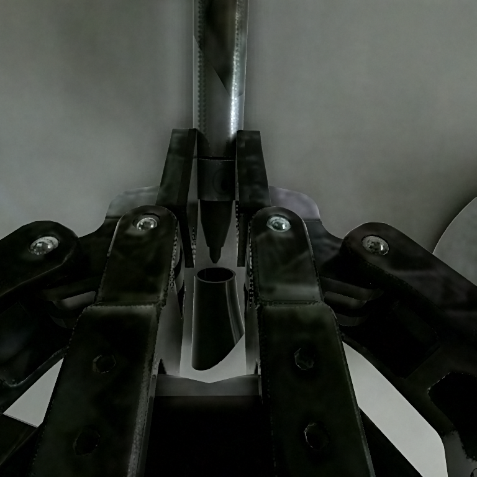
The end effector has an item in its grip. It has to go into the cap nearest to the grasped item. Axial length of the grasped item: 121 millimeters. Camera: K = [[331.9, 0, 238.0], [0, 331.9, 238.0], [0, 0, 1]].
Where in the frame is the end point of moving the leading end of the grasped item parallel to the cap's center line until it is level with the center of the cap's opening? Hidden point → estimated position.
(214, 282)
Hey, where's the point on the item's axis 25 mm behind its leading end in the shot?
(216, 192)
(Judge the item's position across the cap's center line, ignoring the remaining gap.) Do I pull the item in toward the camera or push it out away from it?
Push it out away from the camera, 7.5 mm.
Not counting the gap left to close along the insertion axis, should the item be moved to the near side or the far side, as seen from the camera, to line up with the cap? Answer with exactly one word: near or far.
far
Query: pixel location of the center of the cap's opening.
(215, 274)
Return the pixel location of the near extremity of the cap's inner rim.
(215, 281)
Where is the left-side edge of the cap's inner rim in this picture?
(197, 274)
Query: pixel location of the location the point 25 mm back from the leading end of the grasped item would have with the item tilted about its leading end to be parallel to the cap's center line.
(215, 192)
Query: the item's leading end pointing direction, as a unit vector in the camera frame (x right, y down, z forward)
[-0.04, 0.95, 0.31]
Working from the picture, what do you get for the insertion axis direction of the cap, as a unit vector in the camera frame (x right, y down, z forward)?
[-0.03, 0.96, 0.29]
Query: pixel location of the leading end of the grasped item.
(214, 263)
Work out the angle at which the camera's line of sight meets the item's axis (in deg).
67.3 degrees
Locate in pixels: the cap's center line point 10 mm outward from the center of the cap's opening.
(215, 249)
